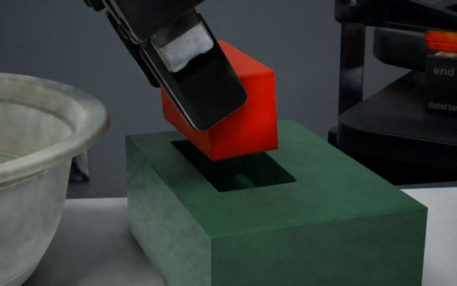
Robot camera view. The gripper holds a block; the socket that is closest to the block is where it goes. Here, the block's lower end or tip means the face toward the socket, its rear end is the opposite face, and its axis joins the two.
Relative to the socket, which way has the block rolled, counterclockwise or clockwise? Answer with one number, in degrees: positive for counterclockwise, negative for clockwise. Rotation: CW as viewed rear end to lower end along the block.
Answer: 1
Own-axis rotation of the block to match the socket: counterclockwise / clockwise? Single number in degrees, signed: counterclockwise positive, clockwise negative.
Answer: -1
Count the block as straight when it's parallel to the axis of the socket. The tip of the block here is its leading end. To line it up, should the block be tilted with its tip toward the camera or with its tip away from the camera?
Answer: Tilt it 2° with its tip toward the camera.
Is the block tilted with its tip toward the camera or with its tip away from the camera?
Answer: It's tilted 2° with its tip away from the camera.
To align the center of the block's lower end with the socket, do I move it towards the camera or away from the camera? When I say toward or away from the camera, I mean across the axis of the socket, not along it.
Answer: towards
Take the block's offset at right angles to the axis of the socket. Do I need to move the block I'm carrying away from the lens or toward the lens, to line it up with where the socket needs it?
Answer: I need to move it toward the lens.
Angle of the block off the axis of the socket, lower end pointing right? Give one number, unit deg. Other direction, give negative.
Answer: 3
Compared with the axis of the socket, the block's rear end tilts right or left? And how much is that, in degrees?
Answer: left, 3°
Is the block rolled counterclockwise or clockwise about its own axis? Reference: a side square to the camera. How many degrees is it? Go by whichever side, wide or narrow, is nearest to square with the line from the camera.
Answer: counterclockwise, 20°
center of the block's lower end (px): [221, 133]
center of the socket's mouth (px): [233, 160]
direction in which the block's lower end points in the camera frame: [0.05, 0.94, 0.33]
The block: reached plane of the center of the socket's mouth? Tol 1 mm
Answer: no
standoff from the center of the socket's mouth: 9 mm
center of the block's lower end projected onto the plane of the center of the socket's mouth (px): [221, 156]
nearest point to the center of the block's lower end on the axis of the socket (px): [233, 136]
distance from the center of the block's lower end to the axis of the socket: 6 mm
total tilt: 4°
